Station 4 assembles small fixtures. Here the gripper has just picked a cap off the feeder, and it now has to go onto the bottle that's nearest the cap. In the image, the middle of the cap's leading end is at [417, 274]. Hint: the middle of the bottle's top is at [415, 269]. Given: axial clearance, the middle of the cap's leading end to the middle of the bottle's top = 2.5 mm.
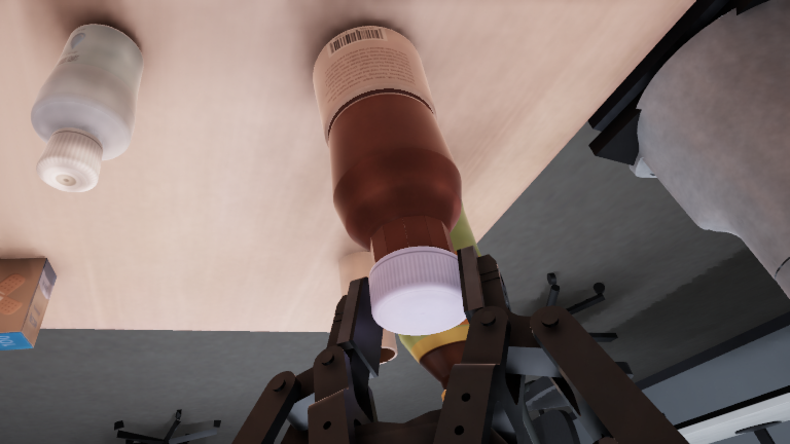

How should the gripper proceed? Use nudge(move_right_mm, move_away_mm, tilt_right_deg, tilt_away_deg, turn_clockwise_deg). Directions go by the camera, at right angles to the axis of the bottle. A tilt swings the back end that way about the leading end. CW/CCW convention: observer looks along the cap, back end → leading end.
nudge(-0.2, -0.2, 6, 5, 0)
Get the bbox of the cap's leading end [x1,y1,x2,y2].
[369, 244, 465, 299]
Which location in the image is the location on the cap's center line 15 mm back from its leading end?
[420, 305]
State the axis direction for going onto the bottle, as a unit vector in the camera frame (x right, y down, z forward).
[-0.16, -0.79, 0.59]
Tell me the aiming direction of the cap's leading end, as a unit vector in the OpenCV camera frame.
[-0.06, -0.75, 0.65]
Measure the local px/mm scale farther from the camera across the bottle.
1.2
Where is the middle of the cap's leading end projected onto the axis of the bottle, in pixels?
[416, 274]
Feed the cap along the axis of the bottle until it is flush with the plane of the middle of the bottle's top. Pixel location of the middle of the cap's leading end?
[416, 269]
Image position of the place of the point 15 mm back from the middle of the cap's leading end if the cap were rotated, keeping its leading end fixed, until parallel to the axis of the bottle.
[424, 306]
